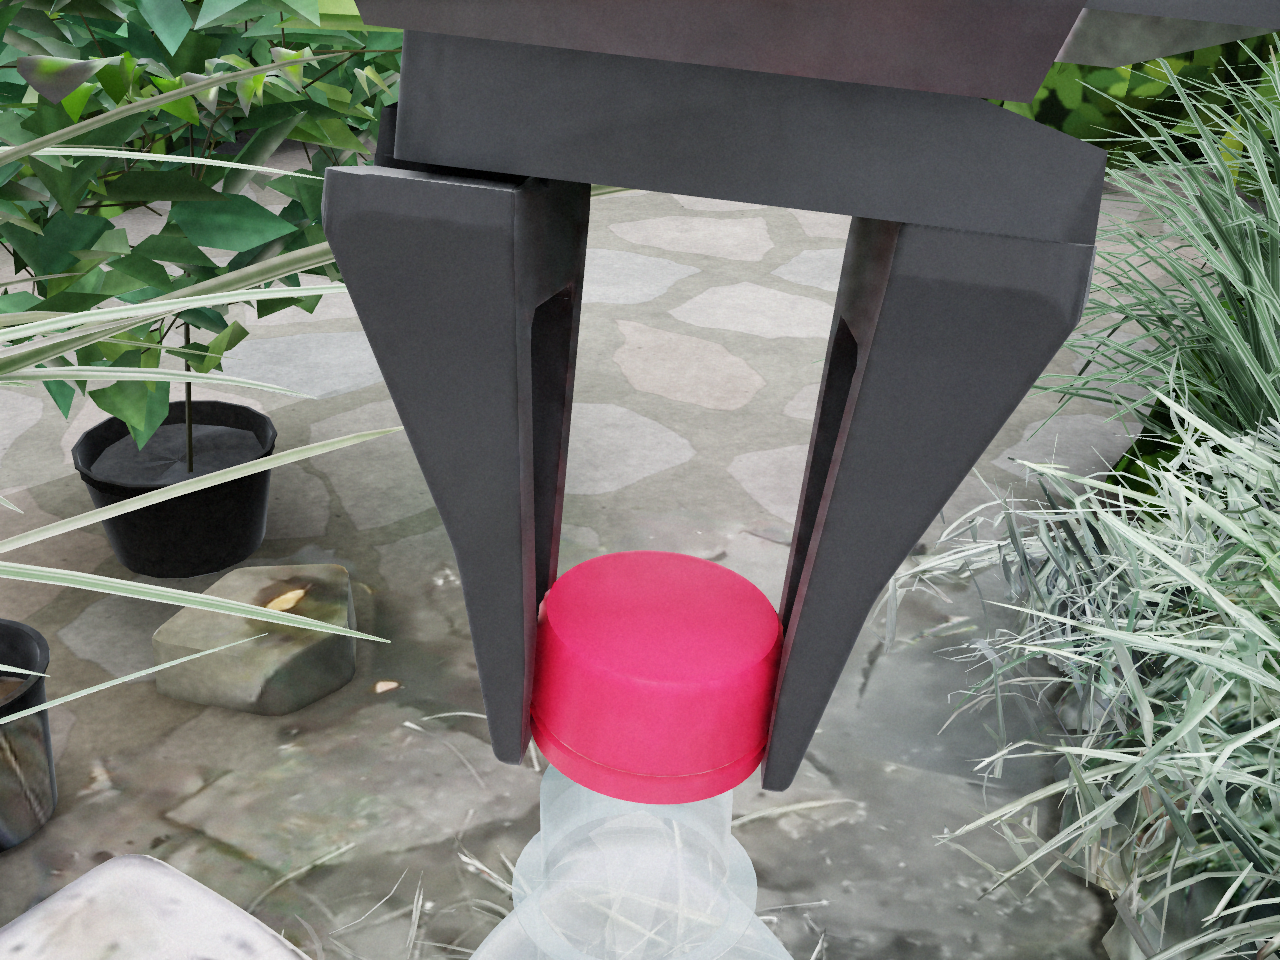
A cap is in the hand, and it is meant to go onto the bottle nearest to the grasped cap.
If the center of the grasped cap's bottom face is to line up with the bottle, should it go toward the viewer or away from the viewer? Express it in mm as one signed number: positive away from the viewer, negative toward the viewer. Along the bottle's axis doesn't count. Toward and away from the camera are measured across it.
-7.4
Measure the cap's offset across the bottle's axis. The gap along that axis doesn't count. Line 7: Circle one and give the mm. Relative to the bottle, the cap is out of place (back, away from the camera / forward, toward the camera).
Back, away from the camera, 7.4 mm
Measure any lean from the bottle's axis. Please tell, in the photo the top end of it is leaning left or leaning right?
right
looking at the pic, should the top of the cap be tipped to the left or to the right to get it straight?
left
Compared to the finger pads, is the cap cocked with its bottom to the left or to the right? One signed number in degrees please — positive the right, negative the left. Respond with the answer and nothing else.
0
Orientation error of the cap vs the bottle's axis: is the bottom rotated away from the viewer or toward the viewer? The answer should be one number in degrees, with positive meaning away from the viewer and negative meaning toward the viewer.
1
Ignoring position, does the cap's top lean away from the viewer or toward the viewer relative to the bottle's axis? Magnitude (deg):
1° toward
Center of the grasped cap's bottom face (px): (649, 722)
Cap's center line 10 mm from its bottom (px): (656, 661)
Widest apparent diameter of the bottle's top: 193 px
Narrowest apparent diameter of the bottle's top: 128 px
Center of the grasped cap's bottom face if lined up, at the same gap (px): (637, 758)
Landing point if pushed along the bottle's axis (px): (648, 752)
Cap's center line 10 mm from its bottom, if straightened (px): (650, 660)
